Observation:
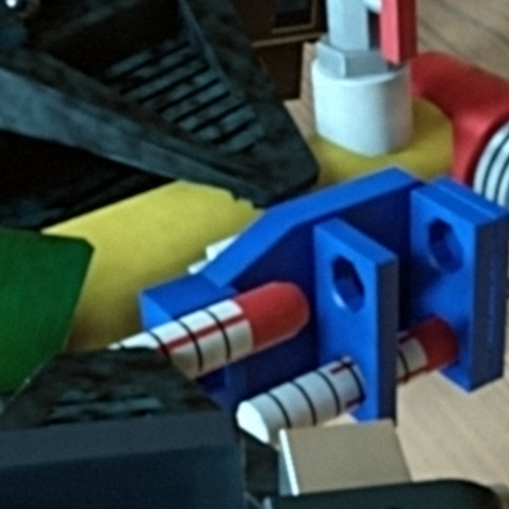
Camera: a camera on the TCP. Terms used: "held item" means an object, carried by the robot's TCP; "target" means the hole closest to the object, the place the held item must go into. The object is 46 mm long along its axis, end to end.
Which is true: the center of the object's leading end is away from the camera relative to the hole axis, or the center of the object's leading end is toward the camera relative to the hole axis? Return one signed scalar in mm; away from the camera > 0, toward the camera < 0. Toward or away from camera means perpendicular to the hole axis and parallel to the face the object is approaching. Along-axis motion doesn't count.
-3.0
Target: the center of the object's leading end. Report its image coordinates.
(297, 303)
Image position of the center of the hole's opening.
(346, 284)
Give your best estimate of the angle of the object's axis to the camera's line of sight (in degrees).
60.3°
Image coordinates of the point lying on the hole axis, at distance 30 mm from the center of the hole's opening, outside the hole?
(190, 347)
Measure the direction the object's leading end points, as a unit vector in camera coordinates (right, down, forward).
[0.79, -0.32, 0.52]
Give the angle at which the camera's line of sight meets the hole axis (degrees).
61.3°
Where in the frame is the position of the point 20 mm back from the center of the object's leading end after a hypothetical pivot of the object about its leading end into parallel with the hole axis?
(189, 346)
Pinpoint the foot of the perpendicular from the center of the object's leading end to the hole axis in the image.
(290, 307)
